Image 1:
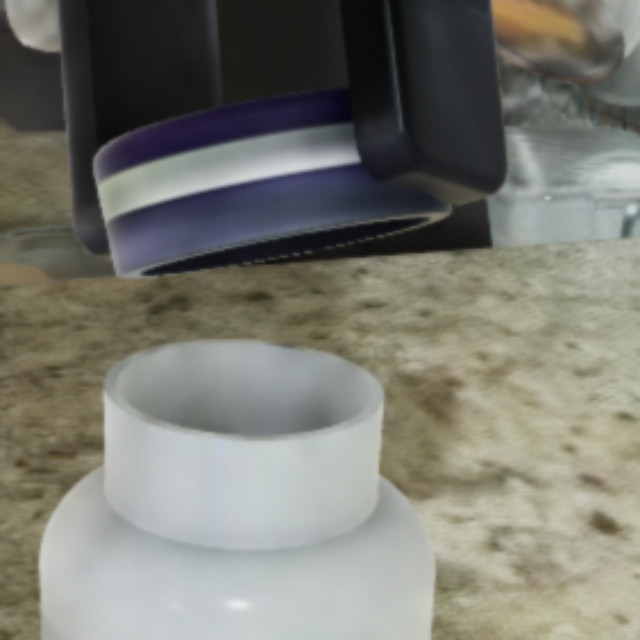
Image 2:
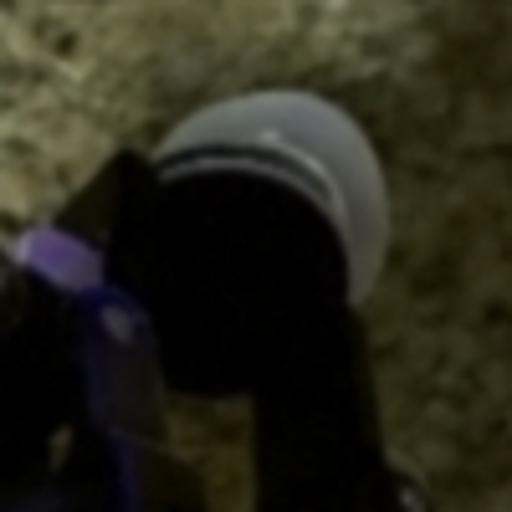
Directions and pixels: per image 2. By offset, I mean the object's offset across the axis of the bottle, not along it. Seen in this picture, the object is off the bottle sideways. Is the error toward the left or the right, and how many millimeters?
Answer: Toward the left, 4.3 mm
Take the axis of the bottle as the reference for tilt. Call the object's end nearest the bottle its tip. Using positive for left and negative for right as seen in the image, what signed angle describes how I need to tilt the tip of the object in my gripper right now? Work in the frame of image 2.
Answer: -13°
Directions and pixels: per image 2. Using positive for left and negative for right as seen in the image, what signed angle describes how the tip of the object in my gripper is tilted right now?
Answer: 13°
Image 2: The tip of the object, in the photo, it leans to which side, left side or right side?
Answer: left
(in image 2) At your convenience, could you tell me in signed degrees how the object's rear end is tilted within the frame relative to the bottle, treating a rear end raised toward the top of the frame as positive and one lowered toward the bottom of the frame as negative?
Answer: -20°
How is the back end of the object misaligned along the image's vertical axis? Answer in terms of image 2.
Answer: Tilted down
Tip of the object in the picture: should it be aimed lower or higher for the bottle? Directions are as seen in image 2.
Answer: lower
